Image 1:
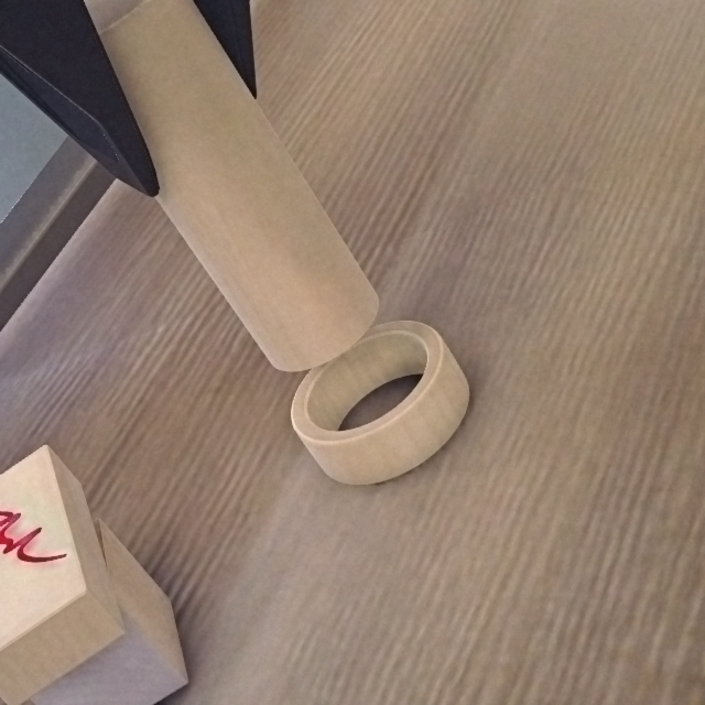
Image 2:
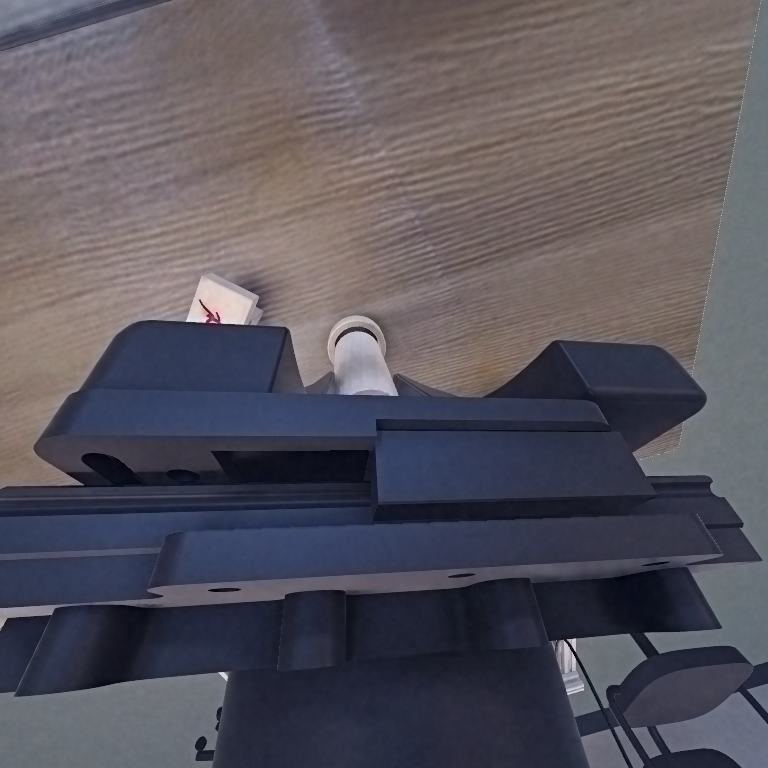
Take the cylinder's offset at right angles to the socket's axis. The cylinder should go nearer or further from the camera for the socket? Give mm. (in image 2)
Further, 2.5 mm.

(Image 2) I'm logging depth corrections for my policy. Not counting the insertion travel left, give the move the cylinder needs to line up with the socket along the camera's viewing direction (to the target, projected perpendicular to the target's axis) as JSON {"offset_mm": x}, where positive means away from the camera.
{"offset_mm": 2.5}

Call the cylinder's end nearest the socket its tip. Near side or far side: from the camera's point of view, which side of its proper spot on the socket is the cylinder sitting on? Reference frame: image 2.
Near side
